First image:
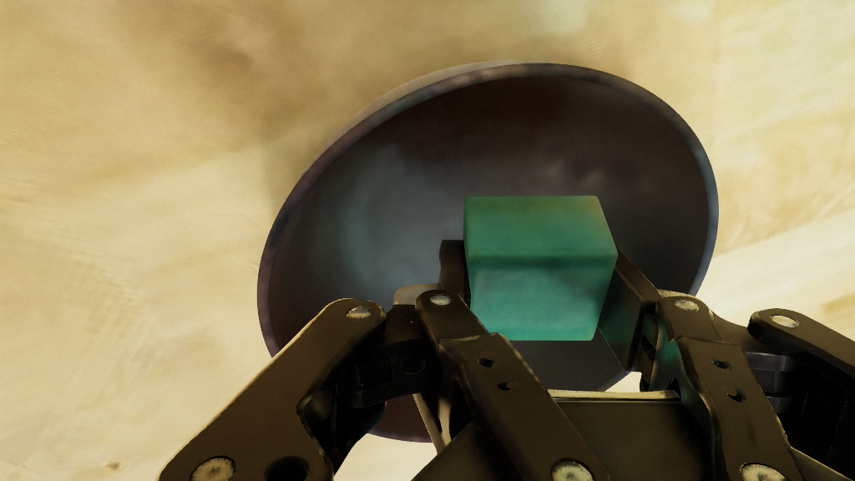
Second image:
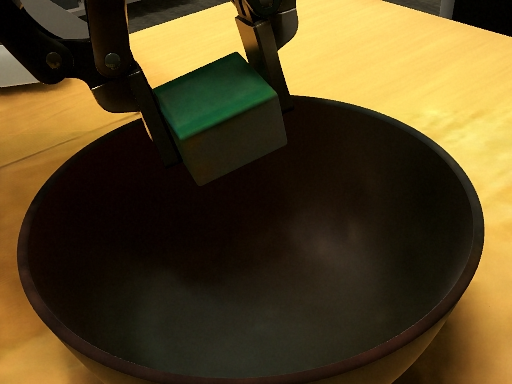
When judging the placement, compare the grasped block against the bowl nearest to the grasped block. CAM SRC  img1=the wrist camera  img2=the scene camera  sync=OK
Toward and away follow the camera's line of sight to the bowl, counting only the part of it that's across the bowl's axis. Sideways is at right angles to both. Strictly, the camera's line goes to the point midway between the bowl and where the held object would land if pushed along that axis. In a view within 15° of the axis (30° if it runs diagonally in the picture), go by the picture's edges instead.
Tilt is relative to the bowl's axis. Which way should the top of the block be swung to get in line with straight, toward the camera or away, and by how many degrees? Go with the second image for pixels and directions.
Away from the camera, 10°
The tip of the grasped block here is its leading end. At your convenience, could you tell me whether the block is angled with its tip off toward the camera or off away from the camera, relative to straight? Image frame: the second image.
Away
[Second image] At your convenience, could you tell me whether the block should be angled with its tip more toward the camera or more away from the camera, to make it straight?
Toward
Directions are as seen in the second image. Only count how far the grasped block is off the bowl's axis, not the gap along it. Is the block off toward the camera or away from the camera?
away from the camera
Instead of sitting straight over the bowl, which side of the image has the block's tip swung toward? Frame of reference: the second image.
Right
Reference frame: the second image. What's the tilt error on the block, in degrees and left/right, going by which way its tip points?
9° right
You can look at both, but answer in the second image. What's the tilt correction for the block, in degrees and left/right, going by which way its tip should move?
9° left
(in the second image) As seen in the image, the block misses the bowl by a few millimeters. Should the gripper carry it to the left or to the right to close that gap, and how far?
To the right, 6.7 mm
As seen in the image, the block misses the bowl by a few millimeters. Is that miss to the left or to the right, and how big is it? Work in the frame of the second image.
To the left, 6.7 mm
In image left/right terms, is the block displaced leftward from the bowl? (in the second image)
Yes
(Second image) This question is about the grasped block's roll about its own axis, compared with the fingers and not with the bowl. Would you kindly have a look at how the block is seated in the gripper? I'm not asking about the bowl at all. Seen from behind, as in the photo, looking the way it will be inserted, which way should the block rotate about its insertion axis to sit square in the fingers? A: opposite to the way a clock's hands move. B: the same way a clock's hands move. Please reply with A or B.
B
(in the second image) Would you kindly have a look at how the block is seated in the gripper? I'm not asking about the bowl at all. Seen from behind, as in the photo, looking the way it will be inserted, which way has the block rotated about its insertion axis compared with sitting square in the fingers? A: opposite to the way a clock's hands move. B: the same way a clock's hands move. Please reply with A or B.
A
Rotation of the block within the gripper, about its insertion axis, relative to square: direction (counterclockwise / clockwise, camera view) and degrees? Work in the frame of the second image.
counterclockwise, 2°
